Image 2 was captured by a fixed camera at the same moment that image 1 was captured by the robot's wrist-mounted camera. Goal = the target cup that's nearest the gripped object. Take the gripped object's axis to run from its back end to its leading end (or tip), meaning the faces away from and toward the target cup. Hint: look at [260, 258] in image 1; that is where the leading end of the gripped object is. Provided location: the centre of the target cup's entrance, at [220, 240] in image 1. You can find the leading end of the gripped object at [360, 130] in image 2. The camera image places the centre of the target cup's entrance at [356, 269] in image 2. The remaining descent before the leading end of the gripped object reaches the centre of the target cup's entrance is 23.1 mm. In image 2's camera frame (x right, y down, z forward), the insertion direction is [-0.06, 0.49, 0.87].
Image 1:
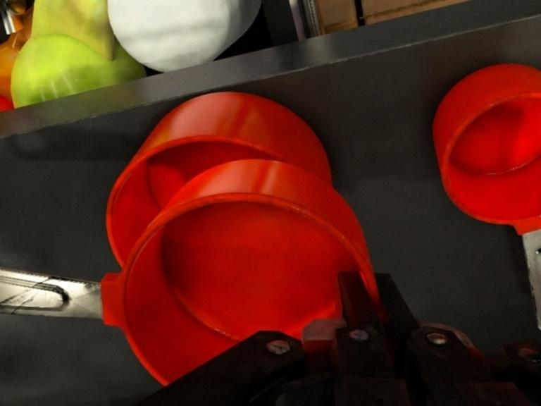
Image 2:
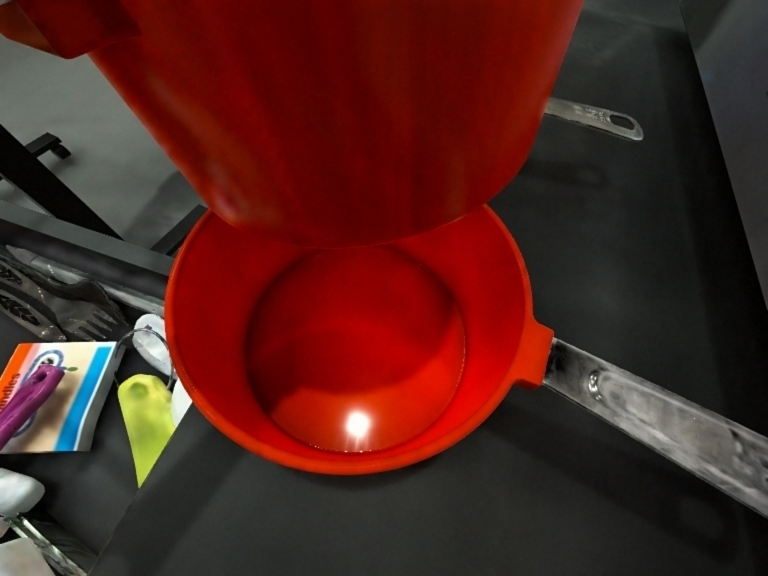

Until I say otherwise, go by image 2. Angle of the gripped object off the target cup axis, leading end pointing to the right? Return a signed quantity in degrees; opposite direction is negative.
8.8
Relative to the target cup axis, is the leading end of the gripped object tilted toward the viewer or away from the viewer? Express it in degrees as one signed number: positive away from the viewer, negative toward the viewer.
-6.0
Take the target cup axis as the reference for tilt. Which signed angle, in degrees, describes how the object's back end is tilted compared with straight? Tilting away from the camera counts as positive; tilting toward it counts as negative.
+6.0°
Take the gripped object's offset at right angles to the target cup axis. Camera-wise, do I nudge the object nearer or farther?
nearer
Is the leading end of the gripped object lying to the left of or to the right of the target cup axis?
Right
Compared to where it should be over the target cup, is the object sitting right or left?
right
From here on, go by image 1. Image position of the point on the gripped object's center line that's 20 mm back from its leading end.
[252, 289]
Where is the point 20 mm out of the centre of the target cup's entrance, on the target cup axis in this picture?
[211, 275]
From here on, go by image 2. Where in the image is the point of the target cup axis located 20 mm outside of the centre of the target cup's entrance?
[354, 214]
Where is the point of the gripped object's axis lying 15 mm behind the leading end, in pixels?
[346, 50]
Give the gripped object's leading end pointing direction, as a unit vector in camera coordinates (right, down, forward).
[0.10, 0.57, 0.82]
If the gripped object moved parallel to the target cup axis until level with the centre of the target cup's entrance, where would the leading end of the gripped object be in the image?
[360, 205]
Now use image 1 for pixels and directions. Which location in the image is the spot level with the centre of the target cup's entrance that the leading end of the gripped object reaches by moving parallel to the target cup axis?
[266, 218]
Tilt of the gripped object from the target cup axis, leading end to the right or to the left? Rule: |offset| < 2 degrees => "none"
Right
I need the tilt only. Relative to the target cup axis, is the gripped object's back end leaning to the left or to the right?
Left
